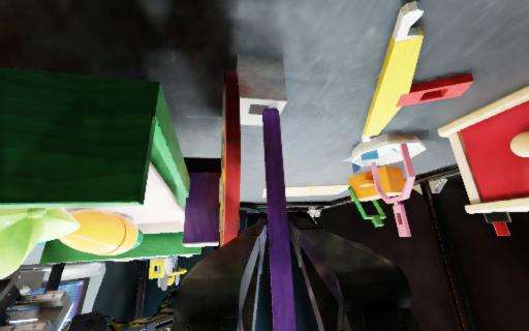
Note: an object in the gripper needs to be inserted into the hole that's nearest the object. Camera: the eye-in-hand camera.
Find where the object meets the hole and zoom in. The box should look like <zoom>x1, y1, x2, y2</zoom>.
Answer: <zoom>210, 70, 320, 180</zoom>
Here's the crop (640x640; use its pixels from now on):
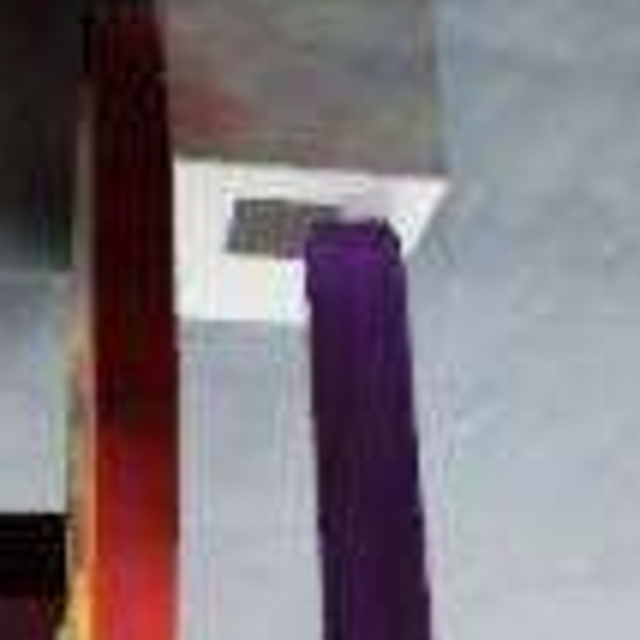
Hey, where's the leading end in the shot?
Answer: (351,237)
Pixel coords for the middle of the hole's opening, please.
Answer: (281,230)
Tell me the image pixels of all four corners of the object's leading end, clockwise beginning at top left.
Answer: (309,219), (392,213), (390,255), (312,260)
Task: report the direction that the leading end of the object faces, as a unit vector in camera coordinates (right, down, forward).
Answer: [-0.05, -0.96, 0.26]
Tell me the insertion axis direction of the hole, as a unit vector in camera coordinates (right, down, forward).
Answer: [-0.05, -0.95, 0.30]
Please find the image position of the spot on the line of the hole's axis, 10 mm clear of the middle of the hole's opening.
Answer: (284,303)
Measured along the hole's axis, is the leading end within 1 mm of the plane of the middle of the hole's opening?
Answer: Yes
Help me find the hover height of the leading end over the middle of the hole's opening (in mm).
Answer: 0.5
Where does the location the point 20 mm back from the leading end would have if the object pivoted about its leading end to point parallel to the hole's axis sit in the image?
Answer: (360,385)
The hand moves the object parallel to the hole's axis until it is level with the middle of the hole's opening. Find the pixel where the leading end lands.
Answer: (350,233)
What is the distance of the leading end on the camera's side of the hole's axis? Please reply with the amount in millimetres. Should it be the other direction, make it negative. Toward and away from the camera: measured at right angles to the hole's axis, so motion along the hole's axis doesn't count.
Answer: -1.7
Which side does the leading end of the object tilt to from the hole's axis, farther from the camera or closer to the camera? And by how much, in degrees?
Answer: 2.4° closer
